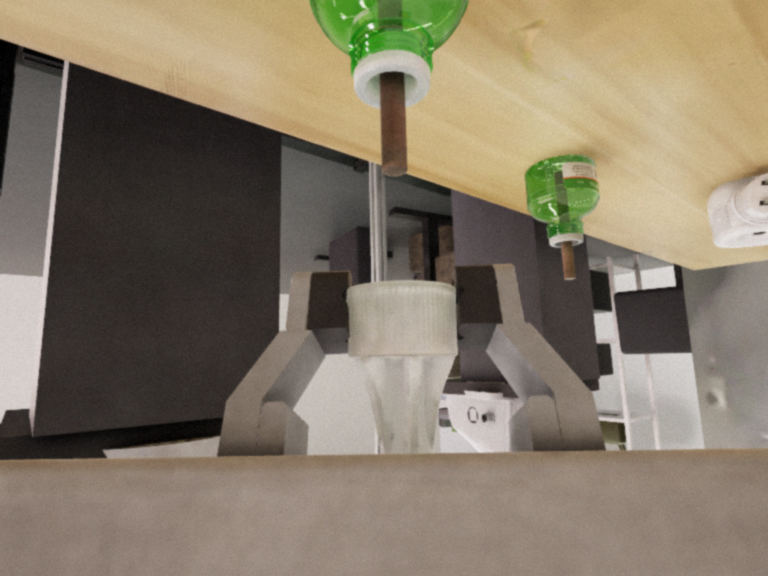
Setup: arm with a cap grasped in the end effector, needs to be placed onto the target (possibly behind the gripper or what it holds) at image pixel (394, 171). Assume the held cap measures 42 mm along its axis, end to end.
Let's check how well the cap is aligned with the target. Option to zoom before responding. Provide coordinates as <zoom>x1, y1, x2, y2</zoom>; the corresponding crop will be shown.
<zoom>210, 100, 510, 400</zoom>
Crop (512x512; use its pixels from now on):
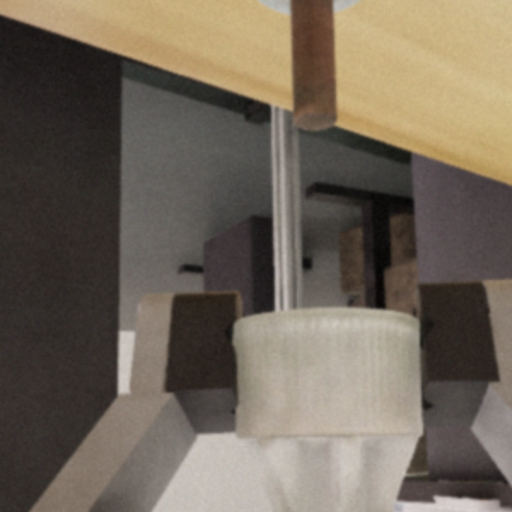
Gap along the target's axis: 31.2 mm
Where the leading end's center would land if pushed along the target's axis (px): x=318, y=130
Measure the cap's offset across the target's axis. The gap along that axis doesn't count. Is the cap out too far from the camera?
Yes
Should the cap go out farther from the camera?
No
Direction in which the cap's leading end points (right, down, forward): [-0.03, -0.99, 0.17]
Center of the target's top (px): x=315, y=122
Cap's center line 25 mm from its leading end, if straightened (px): x=330, y=491
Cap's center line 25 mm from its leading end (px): x=331, y=491
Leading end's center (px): x=324, y=323
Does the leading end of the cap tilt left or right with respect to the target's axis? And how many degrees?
Left, 0.3°
